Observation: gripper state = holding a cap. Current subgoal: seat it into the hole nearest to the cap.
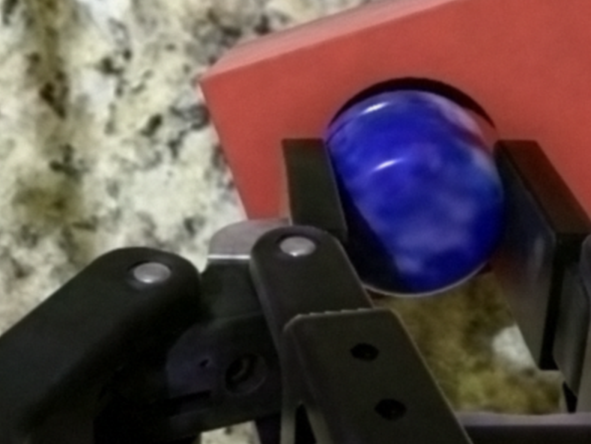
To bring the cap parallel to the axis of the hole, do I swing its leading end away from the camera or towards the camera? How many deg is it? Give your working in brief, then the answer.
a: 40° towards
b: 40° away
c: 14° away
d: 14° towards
Leading end at (400, 167)
10 mm back along its center line: (408, 199)
If it were straight, that would be at (397, 185)
The difference has a component of 13.7 px away from the camera
At about 5.68 px/mm, that's 13.7 / 5.68 = 2.4 mm
Its back end leans asin(2.4 / 10) = 14° that way, so its leading end points towards the camera
=> c
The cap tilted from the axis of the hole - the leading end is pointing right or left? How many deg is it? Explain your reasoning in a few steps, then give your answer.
Leading end at (400, 167)
10 mm back along its center line: (408, 199)
If it were straight, that would be at (397, 185)
The difference has a component of 12.4 px right
At about 6.07 px/mm, that's 12.4 / 6.07 = 2.0 mm
Its back end leans asin(2.0 / 10) = 12° that way, so its leading end points left
=> Left, 12°
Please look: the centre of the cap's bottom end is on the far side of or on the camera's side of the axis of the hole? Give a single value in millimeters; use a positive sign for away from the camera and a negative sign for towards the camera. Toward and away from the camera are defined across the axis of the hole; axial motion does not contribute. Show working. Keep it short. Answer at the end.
Leading end at (400, 167), hole at (410, 167)
Gap along the axis ≈ 9.9 mm
Pushed straight in, it lands at (402, 150)
Its miss has a component of 15.3 px towards the camera
Scale that way ≈ 5.16 px/mm
Offset = 15.3 / 5.16 = 3.0 mm
=> -3.0
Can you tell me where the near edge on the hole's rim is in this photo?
(421, 77)
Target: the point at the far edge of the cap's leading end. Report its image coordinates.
(387, 237)
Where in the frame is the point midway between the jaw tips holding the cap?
(402, 190)
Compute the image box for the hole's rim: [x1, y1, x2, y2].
[319, 77, 505, 252]
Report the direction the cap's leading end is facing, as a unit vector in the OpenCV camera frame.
[-0.02, -0.51, 0.86]
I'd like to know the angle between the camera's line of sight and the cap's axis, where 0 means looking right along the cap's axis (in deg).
34°
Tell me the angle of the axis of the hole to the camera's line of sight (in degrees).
18°
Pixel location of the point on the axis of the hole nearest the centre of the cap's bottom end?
(409, 184)
